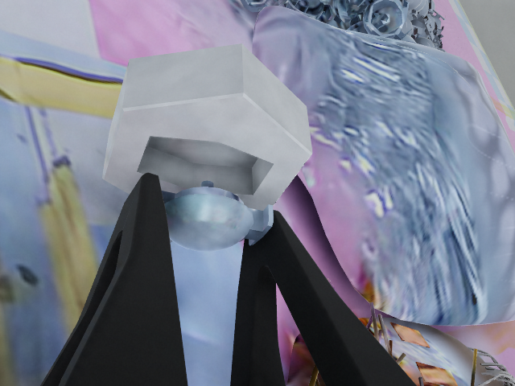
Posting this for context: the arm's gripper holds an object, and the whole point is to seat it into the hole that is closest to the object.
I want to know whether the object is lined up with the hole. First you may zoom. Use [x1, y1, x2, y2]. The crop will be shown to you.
[60, 80, 290, 310]
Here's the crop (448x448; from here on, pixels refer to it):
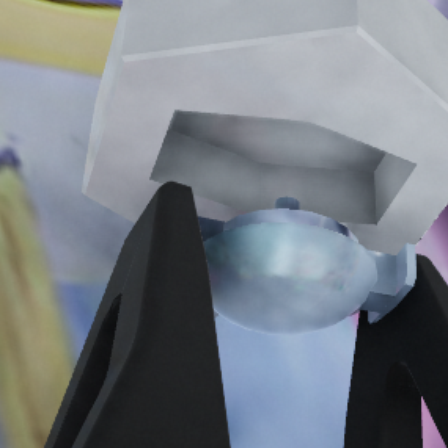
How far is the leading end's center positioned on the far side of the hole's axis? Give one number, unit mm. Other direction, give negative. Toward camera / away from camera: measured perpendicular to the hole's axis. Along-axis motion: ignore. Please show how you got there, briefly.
Leading end at [287, 203], hole at [283, 171]
Gap along the axis ≈ 4.4 mm
Pushed straight in, it lands at [287, 178]
Its miss has a component of 6.9 px to the far side
Scale that way ≈ 4.39 px/mm
Offset = 6.9 / 4.39 = 1.6 mm
Answer: +1.6
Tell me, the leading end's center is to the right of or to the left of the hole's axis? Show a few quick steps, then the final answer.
Leading end at [287, 203], hole at [283, 171]
Gap along the axis ≈ 4.4 mm
Pushed straight in, it lands at [287, 178]
Its miss has a component of 4.3 px right
Scale that way ≈ 7.19 px/mm
Offset = 4.3 / 7.19 = 0.6 mm
Answer: Right
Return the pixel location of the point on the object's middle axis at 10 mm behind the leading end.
[284, 266]
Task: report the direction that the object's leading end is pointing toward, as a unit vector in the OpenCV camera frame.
[-0.01, -0.84, 0.54]
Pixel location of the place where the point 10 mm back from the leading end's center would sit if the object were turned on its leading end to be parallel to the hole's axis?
[286, 264]
